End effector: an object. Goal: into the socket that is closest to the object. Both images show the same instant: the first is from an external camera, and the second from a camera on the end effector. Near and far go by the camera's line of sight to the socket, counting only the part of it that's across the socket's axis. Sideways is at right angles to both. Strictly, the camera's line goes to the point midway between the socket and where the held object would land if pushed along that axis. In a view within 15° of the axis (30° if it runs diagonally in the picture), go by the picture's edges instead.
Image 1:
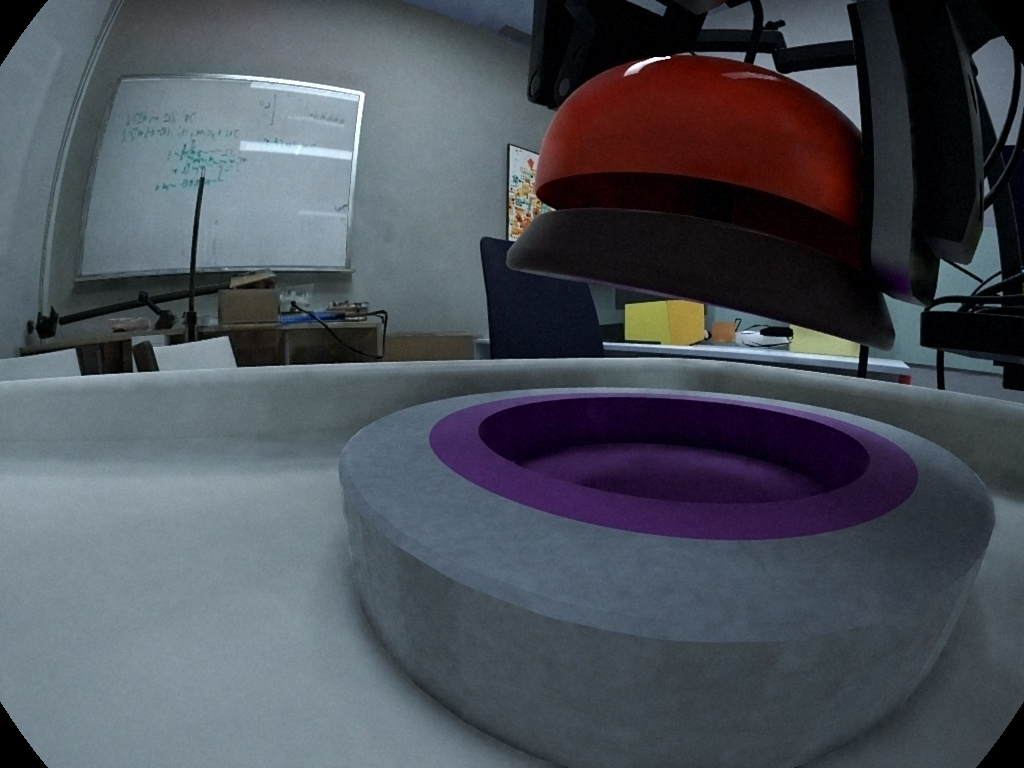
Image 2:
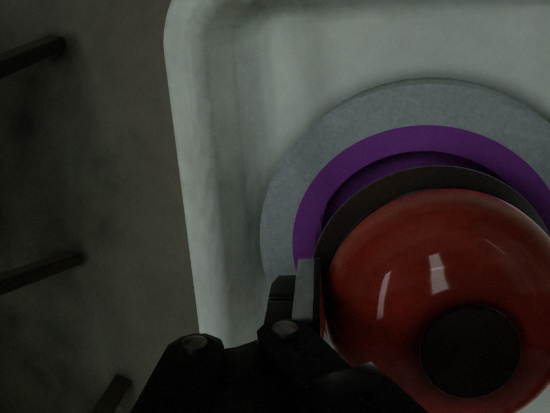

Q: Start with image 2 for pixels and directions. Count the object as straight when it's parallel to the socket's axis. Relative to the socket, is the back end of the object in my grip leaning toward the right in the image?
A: Yes
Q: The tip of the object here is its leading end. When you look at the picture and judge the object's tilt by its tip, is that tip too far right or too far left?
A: The tip is too far left.
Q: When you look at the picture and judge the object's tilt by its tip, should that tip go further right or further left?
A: The tip should go further right.
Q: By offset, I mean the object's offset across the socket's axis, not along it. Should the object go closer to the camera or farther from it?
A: Farther
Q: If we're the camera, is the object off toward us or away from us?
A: toward us
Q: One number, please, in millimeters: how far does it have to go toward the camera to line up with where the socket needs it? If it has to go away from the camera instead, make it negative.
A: -2 mm
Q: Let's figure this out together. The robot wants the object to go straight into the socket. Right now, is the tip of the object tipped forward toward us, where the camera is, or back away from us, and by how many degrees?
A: Back away from us, 3 degrees.
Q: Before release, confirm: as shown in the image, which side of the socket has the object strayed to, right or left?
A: Right
